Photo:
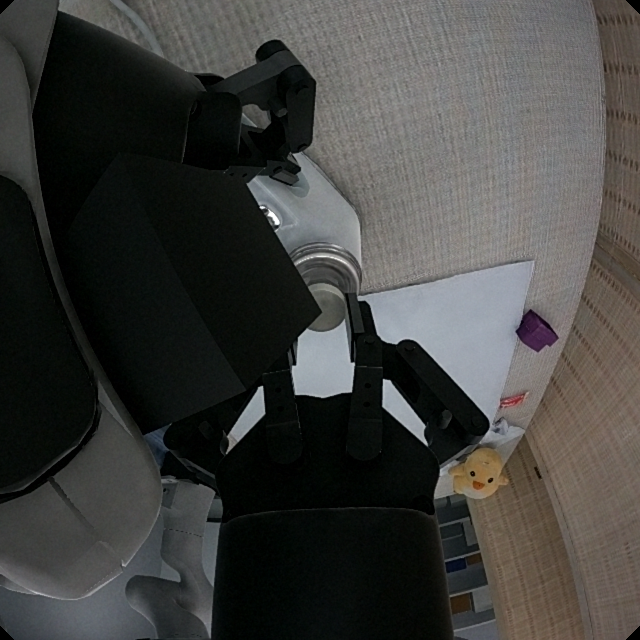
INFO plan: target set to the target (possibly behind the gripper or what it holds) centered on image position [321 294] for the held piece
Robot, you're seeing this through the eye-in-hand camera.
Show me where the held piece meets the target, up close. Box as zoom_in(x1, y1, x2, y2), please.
zoom_in(270, 250, 370, 350)
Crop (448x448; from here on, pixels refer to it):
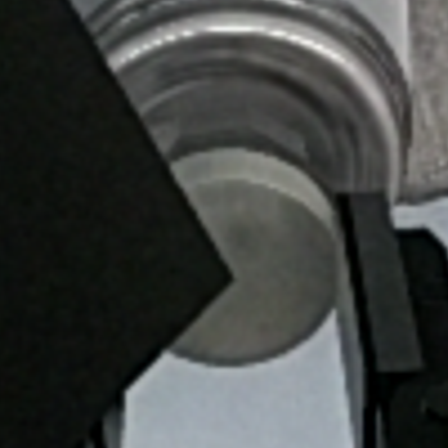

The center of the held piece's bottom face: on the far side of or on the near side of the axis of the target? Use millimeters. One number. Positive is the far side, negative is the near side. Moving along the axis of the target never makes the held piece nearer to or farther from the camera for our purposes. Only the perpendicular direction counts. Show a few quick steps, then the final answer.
Leading end at (228, 246), target at (228, 200)
Gap along the axis ≈ 5.5 mm
Pushed straight on, it lands at (227, 222)
Its miss has a component of 22.4 px to the far side
Scale that way ≈ 5.76 px/mm
Offset = 22.4 / 5.76 = 3.9 mm
=> 3.9
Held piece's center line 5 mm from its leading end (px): (229, 265)
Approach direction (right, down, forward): [-0.03, -0.65, 0.76]
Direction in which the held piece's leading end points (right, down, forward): [-0.01, -0.57, 0.82]
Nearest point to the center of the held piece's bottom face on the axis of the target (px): (229, 223)
